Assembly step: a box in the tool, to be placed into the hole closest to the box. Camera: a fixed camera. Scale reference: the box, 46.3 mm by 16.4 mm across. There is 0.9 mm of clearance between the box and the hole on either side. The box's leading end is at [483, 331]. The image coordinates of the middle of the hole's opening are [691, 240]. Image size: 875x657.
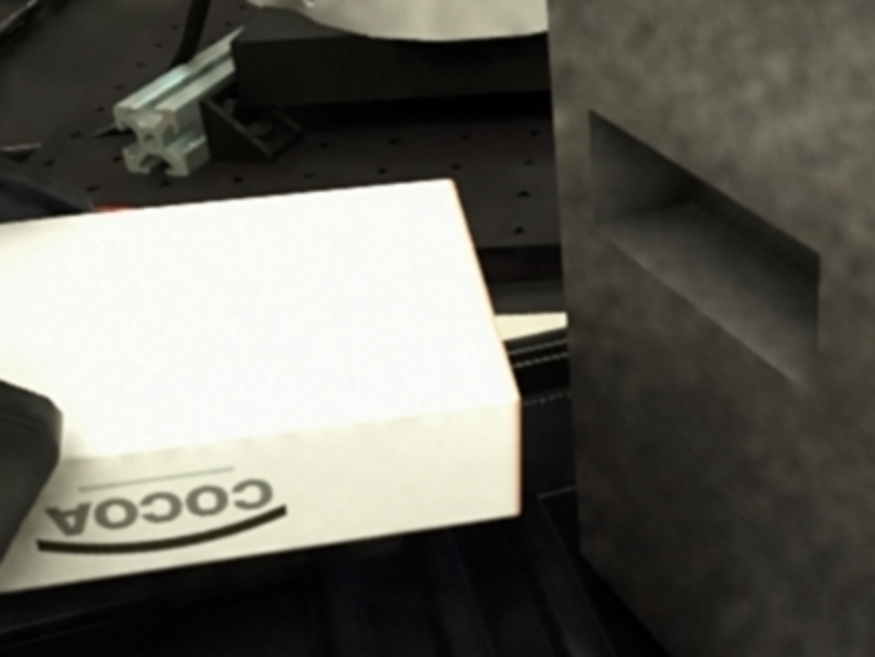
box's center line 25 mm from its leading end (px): [269, 357]
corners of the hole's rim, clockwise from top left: [588, 107], [820, 254], [815, 398], [594, 229]
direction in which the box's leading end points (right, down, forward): [0.97, -0.10, 0.22]
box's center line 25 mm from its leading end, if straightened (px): [282, 399]
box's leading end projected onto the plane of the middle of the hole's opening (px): [657, 272]
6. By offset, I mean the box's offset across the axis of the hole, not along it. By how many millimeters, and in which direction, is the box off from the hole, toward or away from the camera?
11.2 mm away from the camera
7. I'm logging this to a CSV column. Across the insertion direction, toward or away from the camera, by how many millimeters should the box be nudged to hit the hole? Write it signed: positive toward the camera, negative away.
11.2
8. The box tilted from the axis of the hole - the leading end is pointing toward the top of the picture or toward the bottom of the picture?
down
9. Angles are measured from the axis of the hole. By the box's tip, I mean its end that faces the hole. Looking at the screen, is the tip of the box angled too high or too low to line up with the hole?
Too low
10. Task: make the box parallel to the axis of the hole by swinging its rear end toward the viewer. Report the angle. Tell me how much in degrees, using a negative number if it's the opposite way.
12
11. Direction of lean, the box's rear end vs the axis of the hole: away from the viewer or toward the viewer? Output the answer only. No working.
away
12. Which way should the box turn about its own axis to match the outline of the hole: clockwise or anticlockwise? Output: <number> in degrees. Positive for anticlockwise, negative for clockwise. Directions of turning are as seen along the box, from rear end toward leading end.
5
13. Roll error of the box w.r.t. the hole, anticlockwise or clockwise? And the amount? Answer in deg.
clockwise, 5 degrees
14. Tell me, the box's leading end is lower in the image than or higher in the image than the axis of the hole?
lower
